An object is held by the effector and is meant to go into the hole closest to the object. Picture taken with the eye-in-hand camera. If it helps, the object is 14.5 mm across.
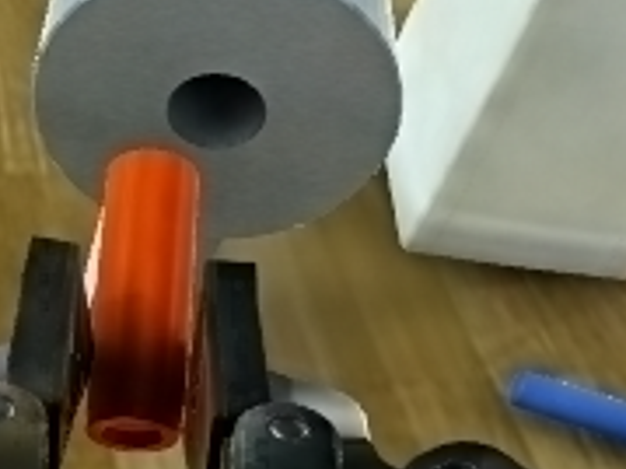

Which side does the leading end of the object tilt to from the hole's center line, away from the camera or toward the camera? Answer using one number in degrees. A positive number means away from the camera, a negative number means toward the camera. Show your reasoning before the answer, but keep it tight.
Leading end at [152, 174]
30 mm back along its center line: [140, 338]
If it were straight, that would be at [138, 312]
The difference has a component of 29.6 px away from the camera
At about 4.34 px/mm, that's 29.6 / 4.34 = 6.8 mm
Its rear end leans asin(6.8 / 30) = 13° that way, so its leading end points toward the camera
Final answer: -13
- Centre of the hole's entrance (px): [216, 112]
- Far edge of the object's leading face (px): [151, 198]
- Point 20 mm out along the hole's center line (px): [212, 192]
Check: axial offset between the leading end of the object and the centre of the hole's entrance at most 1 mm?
No
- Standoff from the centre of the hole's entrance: 16.3 mm
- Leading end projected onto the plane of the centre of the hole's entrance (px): [159, 110]
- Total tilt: 13 degrees
